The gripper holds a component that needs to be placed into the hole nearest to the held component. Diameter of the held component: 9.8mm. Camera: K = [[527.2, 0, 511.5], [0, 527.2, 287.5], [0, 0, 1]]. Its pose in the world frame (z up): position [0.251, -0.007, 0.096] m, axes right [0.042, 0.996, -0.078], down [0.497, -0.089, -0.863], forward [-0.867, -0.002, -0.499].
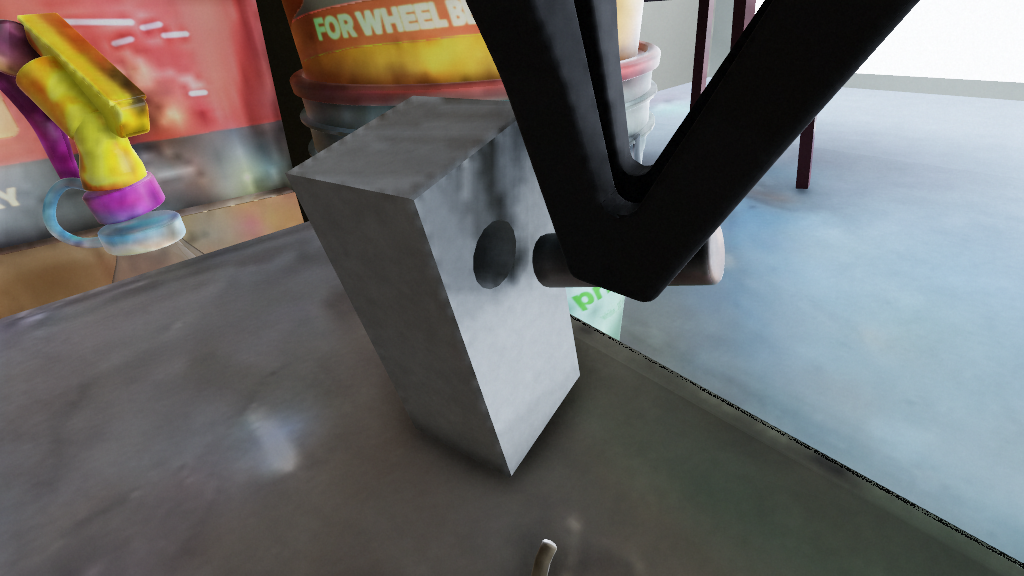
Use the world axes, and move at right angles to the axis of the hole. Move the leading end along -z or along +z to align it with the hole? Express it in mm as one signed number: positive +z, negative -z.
3.8

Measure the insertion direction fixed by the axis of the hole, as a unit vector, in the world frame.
[-0.61, -0.79, 0.00]

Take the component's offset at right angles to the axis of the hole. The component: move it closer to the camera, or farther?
Closer

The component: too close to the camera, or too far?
Too far

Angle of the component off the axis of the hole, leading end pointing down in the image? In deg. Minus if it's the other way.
14

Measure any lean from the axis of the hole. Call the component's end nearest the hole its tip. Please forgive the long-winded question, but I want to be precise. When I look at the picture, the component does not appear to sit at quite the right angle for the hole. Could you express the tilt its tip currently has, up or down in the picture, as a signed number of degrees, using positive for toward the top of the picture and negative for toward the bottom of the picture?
-14°

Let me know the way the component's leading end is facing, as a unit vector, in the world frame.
[-0.53, -0.81, -0.24]

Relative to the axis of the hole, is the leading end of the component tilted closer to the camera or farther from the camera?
farther

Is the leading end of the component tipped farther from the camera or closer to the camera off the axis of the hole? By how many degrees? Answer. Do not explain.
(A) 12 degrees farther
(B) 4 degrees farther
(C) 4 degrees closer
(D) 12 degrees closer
B

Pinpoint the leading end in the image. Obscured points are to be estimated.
(545, 260)

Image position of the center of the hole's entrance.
(495, 254)

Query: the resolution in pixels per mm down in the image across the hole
5.7

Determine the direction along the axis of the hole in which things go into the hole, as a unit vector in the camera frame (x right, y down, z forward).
[-0.81, -0.23, 0.53]

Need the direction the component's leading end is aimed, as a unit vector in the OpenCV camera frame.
[-0.81, 0.01, 0.58]

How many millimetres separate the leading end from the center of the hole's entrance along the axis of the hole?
4.9 mm

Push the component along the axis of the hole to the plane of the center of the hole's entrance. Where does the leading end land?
(523, 255)
